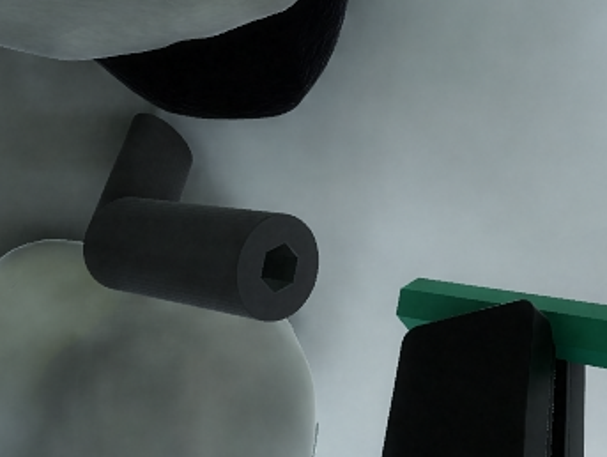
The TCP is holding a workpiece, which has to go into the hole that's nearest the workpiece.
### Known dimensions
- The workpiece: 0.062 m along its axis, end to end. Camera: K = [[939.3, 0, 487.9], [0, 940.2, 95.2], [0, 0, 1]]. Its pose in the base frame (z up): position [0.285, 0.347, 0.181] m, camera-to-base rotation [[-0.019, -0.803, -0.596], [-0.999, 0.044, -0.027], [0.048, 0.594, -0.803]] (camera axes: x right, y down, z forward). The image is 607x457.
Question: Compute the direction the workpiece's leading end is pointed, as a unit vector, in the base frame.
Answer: [-0.35, 0.78, -0.52]
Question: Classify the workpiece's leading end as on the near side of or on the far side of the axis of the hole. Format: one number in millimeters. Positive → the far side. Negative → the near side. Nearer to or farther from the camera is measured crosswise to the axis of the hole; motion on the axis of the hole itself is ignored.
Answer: -2.4
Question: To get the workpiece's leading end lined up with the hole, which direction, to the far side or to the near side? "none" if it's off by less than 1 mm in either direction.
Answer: far side
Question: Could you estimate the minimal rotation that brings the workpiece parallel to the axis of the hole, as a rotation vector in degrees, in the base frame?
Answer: [0, 0, 0]
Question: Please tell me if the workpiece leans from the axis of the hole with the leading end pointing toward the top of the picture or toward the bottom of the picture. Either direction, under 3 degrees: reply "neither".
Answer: neither
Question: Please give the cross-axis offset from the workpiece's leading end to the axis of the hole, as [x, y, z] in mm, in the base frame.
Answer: [-0.2, -1.9, -2.8]
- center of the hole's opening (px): [279, 267]
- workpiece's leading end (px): [411, 303]
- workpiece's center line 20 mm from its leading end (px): [514, 321]
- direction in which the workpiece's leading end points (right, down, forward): [-0.80, 0.01, 0.60]
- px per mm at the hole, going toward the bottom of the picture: 5.6
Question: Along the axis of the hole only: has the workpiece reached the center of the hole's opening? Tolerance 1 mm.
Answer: no
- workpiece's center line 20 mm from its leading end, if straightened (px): [514, 321]
